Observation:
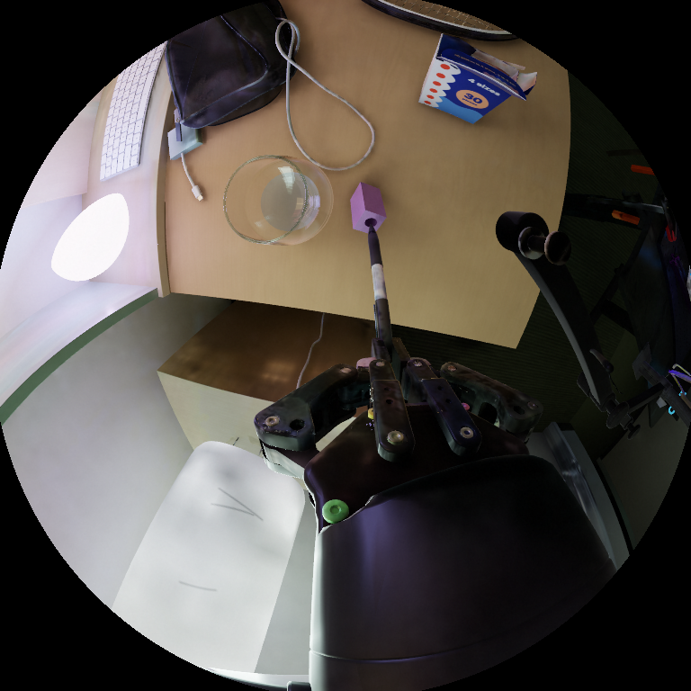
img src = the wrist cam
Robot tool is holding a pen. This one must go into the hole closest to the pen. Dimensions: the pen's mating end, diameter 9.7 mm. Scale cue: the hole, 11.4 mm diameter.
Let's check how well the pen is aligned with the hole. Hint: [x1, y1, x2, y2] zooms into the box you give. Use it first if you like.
[340, 190, 440, 290]
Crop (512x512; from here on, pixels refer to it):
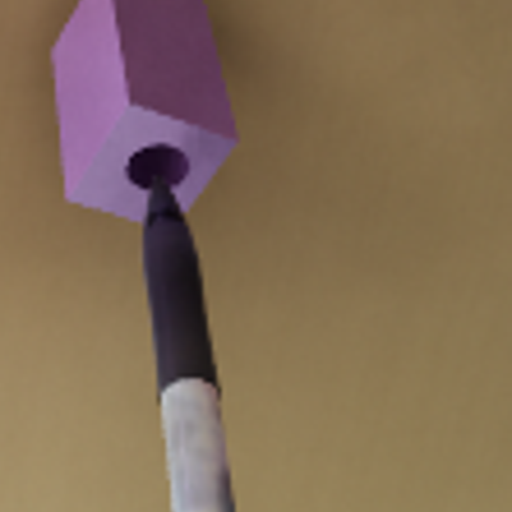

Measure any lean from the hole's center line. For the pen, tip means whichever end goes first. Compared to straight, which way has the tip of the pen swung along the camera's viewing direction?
Toward the camera

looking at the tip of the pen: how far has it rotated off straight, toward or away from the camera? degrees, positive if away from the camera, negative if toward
-2°

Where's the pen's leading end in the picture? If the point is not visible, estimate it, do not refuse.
(158, 177)

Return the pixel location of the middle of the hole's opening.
(157, 168)

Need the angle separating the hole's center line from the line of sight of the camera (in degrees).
41

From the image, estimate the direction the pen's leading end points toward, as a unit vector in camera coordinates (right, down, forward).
[-0.04, -0.95, 0.32]

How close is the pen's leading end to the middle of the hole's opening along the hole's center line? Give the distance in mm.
2.2 mm

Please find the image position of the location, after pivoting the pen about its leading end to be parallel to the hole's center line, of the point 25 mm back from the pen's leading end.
(173, 272)

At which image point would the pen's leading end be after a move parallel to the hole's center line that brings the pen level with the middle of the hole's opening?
(156, 169)
